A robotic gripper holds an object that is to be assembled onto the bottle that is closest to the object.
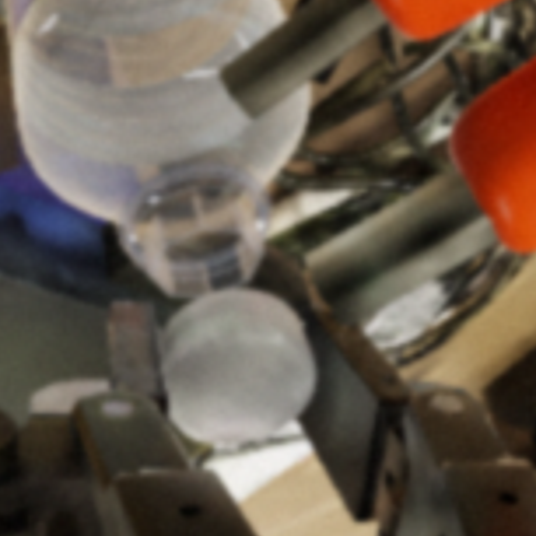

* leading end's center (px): (229, 350)
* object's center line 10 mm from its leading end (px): (238, 389)
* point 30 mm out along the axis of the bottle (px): (237, 404)
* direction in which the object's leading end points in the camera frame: [0.00, -0.49, 0.87]
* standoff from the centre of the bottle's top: 17.7 mm
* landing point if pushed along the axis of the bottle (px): (211, 272)
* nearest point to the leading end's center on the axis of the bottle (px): (224, 343)

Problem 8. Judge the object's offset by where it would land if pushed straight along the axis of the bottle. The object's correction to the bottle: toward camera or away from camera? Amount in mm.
Toward camera, 2.8 mm.

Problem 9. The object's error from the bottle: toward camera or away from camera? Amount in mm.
Away from camera, 2.8 mm.

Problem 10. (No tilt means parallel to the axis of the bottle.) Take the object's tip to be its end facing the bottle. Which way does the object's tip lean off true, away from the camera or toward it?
Away

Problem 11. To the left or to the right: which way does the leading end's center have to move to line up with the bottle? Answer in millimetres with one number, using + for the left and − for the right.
0.6

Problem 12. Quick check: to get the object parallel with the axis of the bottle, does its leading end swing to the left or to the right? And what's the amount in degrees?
0°
